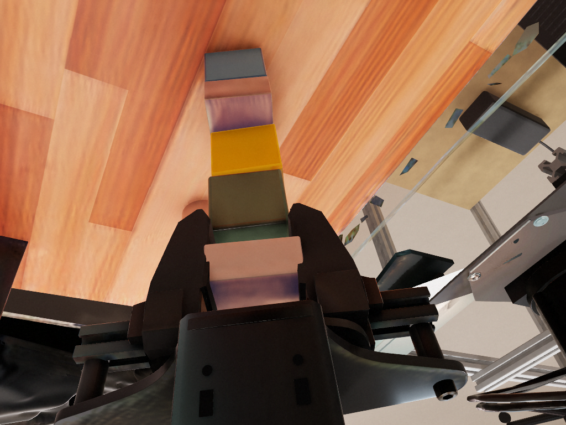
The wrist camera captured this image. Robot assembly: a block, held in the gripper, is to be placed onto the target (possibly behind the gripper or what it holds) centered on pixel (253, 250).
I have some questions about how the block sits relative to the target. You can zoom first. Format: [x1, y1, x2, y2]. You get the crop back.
[110, 140, 360, 390]
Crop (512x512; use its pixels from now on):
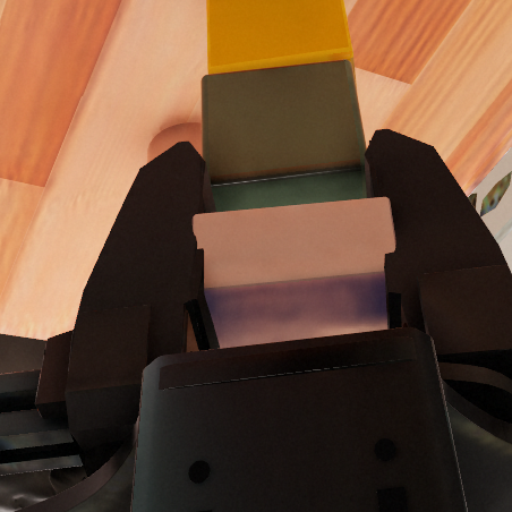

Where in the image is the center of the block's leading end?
(297,261)

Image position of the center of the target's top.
(293,226)

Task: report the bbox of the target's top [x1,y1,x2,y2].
[200, 164, 374, 281]

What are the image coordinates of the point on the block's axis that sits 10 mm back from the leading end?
(300,312)

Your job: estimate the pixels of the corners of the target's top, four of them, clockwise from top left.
(200,183), (371,164), (374,263), (223,281)

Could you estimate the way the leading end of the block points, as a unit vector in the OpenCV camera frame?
[-0.10, -0.71, 0.69]

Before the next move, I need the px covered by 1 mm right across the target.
5.4

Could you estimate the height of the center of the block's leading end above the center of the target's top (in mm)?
18.8

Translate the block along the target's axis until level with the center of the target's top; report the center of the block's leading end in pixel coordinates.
(288,175)

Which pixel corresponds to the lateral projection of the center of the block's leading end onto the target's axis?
(302,310)

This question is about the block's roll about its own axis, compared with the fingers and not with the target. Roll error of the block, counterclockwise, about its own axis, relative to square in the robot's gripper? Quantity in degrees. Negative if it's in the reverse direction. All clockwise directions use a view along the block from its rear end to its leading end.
-1.5

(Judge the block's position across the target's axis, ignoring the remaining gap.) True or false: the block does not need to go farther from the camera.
False

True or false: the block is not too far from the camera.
True
